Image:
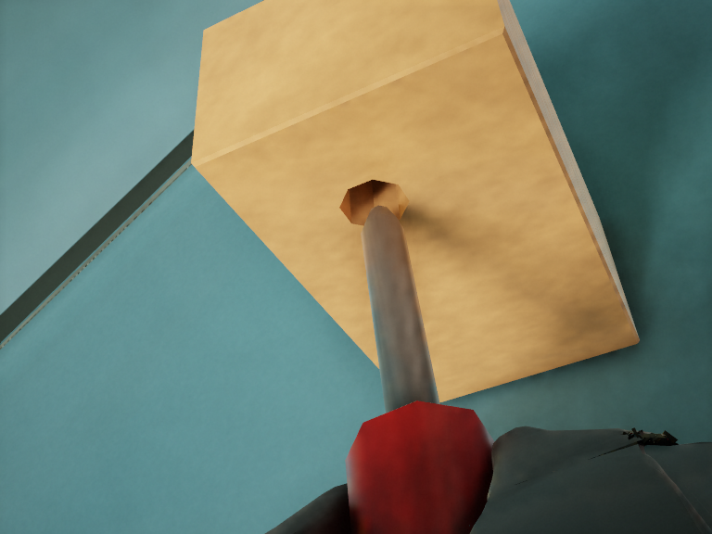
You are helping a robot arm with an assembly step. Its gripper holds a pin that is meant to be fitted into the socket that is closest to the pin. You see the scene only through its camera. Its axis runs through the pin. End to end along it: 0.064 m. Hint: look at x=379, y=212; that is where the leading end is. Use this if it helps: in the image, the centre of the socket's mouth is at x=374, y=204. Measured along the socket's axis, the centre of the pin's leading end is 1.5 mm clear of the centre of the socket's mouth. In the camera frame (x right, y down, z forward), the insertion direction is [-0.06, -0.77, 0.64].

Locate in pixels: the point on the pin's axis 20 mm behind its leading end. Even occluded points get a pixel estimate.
x=397, y=318
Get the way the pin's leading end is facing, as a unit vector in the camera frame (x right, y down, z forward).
[-0.08, -0.63, 0.77]
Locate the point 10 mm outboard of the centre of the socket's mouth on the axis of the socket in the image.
x=380, y=263
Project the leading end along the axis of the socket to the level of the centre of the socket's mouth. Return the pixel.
x=378, y=204
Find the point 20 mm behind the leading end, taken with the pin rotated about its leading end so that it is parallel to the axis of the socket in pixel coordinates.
x=392, y=341
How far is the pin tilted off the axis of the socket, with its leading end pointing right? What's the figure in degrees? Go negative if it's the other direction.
-2.2
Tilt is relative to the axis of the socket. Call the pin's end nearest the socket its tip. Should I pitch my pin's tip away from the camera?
No.
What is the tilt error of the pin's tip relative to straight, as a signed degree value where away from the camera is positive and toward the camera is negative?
+11.0°
